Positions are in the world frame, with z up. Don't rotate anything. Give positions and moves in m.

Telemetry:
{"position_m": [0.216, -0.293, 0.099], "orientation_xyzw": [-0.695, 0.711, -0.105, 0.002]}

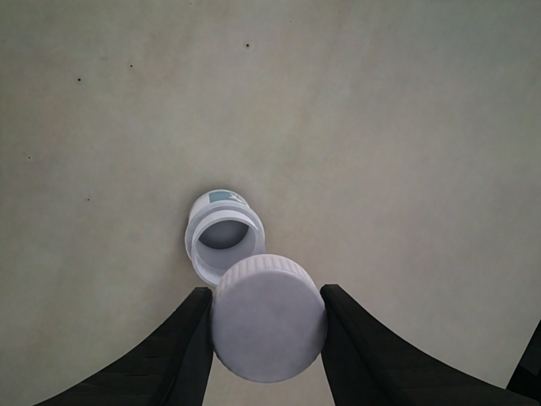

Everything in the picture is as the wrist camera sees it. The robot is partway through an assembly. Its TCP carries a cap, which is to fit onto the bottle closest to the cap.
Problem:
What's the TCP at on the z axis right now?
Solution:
0.099 m
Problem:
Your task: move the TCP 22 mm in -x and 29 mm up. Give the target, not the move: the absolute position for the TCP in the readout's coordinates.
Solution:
[0.194, -0.293, 0.128]
